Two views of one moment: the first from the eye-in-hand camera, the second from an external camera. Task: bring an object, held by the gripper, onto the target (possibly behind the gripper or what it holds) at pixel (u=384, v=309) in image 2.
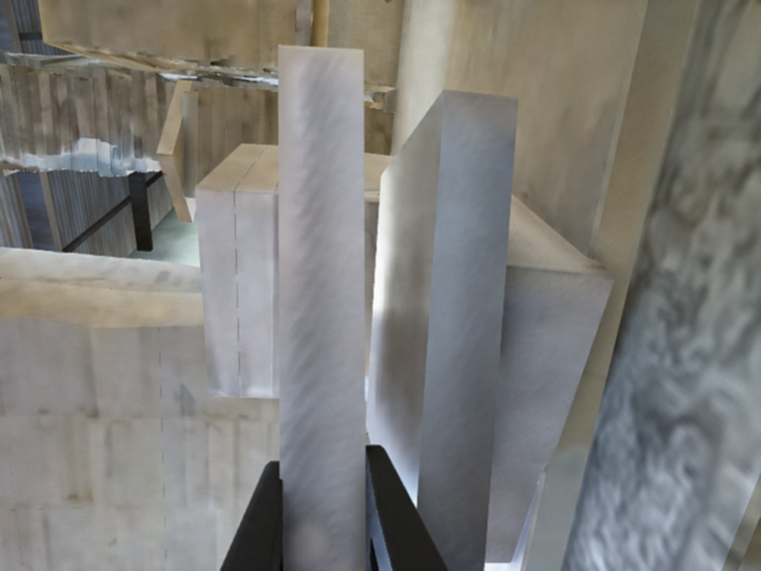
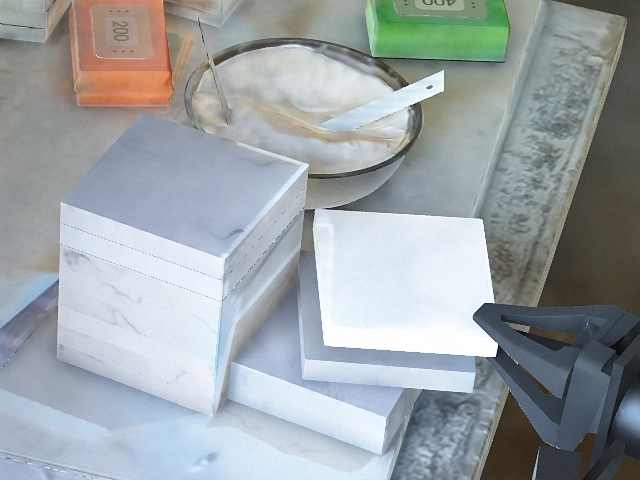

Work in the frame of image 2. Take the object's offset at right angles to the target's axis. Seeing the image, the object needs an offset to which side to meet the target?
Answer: The left
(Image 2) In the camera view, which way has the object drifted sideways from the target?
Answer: To the right
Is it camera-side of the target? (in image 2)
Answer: No.
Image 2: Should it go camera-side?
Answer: Yes.
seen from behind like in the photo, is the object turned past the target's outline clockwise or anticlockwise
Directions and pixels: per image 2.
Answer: anticlockwise
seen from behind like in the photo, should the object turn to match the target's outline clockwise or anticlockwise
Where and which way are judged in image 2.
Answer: clockwise
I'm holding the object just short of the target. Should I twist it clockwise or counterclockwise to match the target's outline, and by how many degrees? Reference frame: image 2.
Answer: Clockwise, 2 degrees.
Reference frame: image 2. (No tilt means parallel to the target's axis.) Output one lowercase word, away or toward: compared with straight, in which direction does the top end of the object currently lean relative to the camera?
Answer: toward
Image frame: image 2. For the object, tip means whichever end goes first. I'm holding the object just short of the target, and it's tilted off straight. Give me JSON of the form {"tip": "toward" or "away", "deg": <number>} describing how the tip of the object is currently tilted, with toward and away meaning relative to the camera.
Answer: {"tip": "away", "deg": 4}
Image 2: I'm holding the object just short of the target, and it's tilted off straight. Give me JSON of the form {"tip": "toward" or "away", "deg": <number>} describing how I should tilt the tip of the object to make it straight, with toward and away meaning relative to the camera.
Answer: {"tip": "toward", "deg": 4}
